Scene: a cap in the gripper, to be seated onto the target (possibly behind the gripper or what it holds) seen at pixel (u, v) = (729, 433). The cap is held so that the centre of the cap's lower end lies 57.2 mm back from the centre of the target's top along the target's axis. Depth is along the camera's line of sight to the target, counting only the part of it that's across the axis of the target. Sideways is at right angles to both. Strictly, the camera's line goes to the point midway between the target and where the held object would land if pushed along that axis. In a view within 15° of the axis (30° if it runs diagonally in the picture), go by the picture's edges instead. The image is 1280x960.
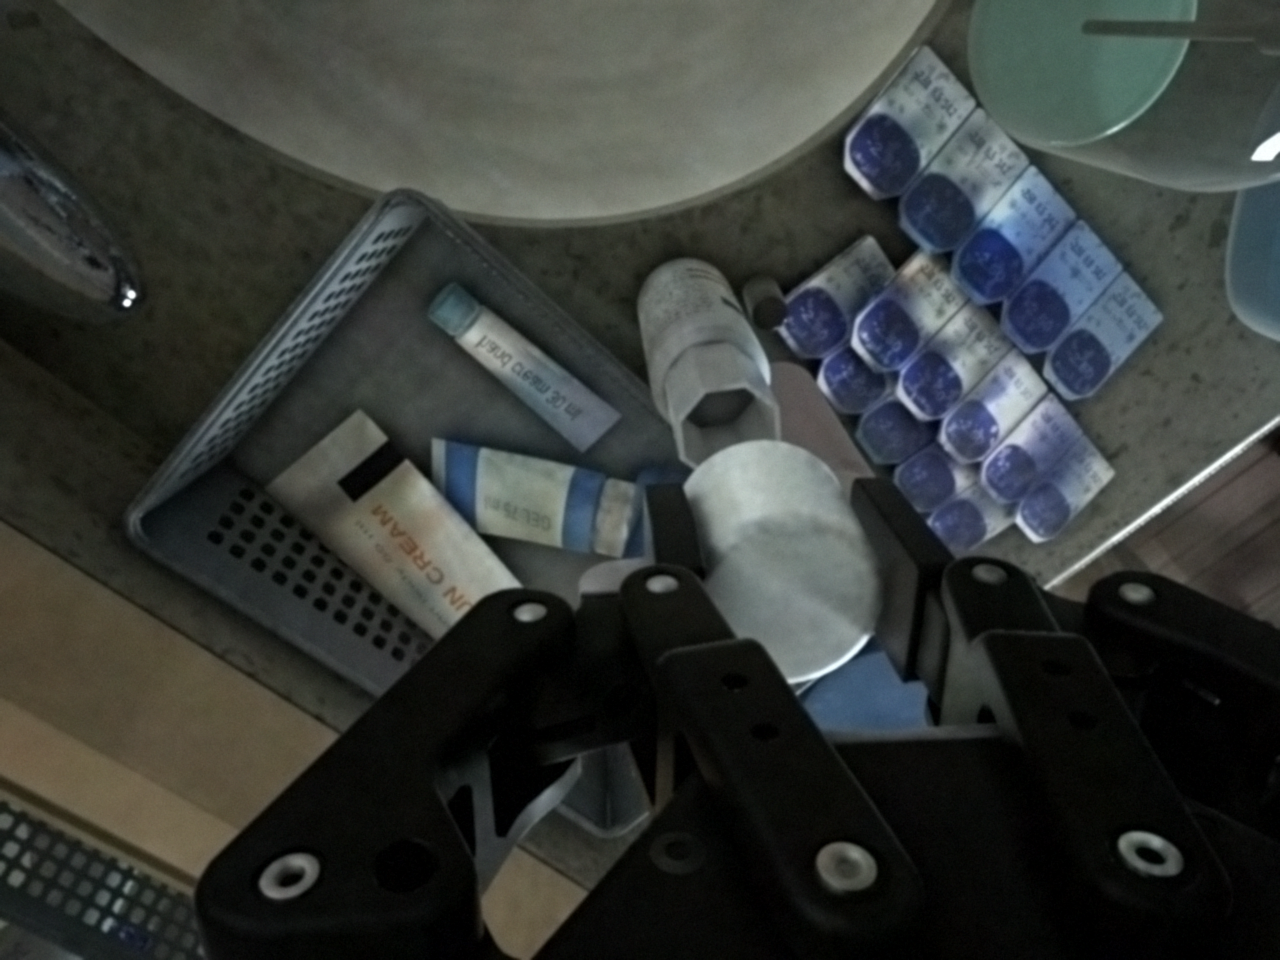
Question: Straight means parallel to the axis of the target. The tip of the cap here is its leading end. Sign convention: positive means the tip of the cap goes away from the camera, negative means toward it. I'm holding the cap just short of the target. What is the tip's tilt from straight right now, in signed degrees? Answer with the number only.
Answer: 4
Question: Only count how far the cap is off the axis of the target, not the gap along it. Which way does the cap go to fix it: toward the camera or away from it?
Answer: Away from the camera, 8 mm.
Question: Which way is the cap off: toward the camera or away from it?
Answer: Toward the camera, 8 mm.
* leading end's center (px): (757, 517)
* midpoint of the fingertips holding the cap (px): (762, 525)
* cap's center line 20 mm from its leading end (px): (774, 564)
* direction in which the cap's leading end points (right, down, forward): [-0.04, -0.39, 0.92]
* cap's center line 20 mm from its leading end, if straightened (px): (777, 571)
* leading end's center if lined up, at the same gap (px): (770, 547)
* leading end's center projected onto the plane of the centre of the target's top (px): (718, 407)
